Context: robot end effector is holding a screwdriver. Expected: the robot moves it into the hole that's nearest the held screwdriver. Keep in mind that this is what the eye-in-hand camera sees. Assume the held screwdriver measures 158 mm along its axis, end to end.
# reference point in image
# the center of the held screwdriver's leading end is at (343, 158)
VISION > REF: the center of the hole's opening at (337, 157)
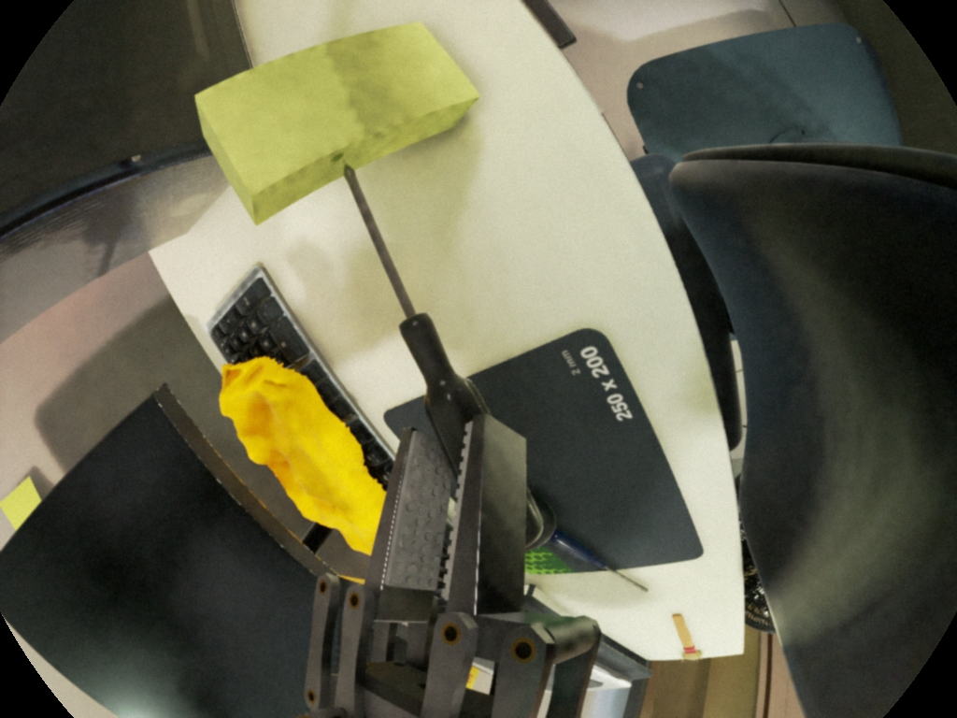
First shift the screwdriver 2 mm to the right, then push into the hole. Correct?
Not yet. That move goes the wrong way. Tilt the screwdriver's tail end 10° to the right and 8° away from the viewer, pivoting on its leading end. Shift the screwdriver 2 mm to the left. Then slide it straight in.
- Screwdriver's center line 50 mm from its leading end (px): (395, 279)
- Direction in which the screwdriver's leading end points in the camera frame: [-0.41, -0.90, -0.14]
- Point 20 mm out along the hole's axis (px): (365, 199)
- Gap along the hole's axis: 2 mm
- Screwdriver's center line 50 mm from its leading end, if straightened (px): (418, 268)
